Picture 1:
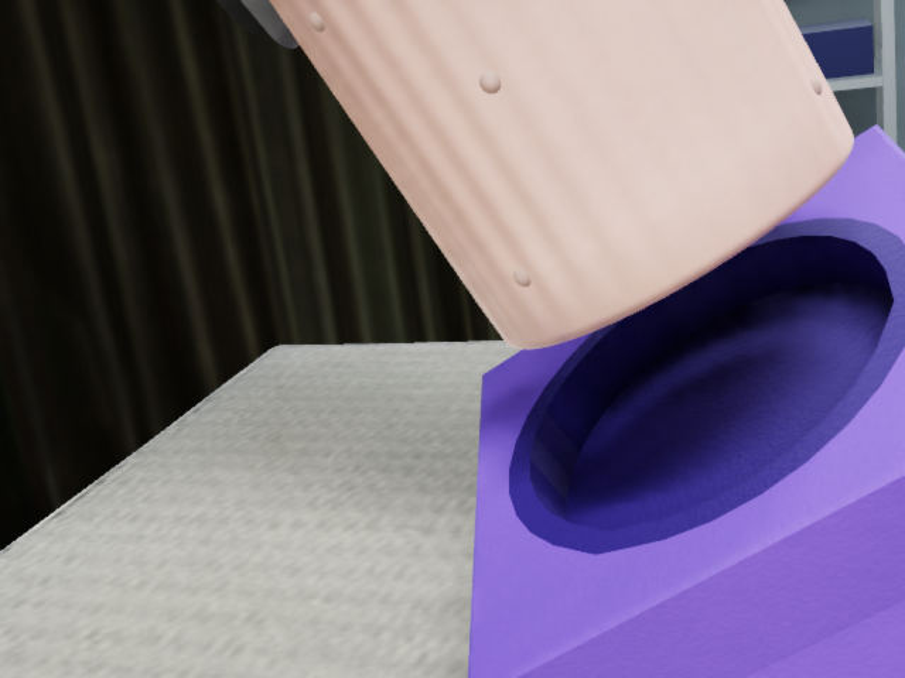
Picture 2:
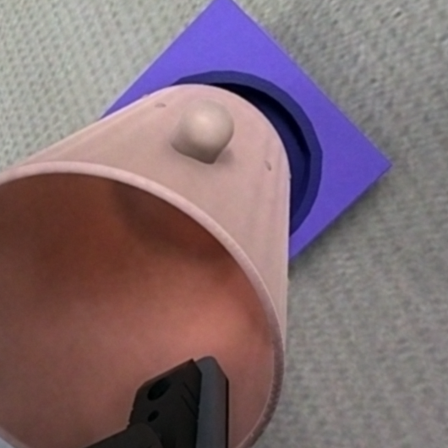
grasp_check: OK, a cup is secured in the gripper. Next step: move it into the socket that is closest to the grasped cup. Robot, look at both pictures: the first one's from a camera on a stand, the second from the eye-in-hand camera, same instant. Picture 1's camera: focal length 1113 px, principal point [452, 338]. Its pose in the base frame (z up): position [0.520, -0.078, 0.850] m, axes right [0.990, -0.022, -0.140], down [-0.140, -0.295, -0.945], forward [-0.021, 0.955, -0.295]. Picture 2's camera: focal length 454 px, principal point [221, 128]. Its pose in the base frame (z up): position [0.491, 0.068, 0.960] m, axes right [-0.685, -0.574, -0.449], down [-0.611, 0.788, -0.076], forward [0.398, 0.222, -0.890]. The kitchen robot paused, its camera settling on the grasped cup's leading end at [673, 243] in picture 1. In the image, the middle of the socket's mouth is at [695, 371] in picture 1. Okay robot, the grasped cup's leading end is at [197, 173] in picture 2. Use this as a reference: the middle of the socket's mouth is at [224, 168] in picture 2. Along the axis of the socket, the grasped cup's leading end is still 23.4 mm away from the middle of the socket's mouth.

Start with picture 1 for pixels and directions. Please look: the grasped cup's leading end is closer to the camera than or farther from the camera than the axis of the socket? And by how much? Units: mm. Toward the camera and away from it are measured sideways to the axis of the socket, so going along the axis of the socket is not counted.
4 mm farther
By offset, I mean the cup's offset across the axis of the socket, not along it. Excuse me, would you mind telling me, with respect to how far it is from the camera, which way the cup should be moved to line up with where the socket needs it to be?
Nearer the camera
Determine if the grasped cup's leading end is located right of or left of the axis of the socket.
right
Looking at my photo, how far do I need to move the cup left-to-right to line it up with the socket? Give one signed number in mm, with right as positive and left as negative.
-11 mm
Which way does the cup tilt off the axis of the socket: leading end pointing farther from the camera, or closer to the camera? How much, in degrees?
12 deg closer
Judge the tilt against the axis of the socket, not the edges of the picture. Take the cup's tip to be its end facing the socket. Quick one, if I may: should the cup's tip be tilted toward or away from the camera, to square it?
Away
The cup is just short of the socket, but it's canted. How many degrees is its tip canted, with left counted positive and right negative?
+5°
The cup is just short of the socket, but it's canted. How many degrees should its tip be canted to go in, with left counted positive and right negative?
-5°
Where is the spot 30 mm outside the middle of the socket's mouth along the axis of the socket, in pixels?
[610, 259]
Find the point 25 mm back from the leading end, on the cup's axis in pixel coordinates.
[605, 131]
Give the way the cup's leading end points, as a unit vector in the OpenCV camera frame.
[0.54, 0.82, 0.16]
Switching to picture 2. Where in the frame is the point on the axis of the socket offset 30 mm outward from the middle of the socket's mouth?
[225, 187]
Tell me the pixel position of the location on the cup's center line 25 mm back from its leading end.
[181, 199]
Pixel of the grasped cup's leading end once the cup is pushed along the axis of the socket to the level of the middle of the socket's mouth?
[199, 160]
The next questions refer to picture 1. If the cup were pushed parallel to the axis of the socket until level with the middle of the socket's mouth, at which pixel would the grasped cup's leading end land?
[737, 331]
